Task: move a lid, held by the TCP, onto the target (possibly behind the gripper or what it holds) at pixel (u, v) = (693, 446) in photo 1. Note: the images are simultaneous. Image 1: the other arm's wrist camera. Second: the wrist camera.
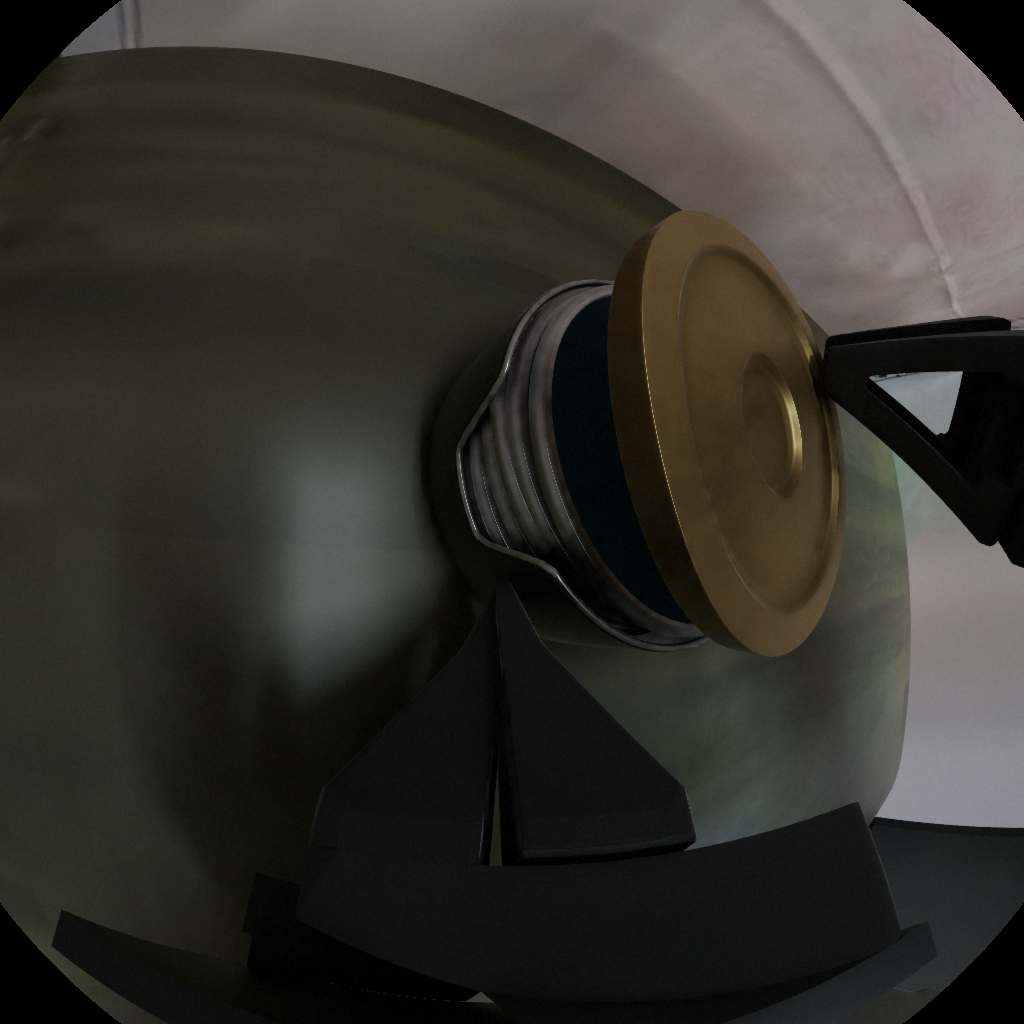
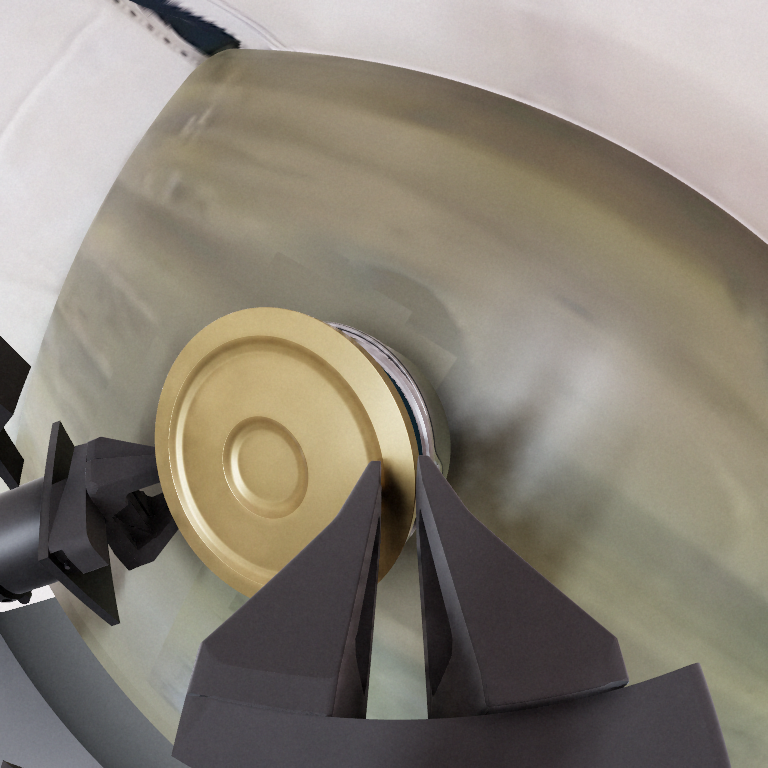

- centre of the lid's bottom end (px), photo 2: x=271, y=465
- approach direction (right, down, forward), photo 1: [-0.49, 0.17, 0.85]
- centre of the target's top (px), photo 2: x=302, y=458
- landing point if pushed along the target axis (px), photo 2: x=300, y=459
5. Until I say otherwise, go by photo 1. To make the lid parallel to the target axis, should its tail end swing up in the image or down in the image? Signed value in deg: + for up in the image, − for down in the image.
7
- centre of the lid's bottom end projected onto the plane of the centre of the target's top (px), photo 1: x=692, y=449
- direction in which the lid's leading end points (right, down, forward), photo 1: [-0.53, 0.06, 0.84]
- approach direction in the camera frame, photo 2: [0.29, 0.08, 0.95]
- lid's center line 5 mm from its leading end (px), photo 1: x=773, y=424
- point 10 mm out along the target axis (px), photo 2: x=290, y=460
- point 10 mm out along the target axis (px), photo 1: x=721, y=437
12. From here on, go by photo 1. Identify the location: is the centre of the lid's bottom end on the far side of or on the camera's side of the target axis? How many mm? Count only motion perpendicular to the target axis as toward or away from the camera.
camera's side, 1.1 mm
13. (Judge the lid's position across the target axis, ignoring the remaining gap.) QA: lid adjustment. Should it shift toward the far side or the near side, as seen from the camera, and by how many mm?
Far side, 1.1 mm
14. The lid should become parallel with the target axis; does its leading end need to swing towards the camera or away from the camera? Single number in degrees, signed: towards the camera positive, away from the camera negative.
0
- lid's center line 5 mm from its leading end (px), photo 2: x=263, y=468
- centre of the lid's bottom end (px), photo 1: x=756, y=428
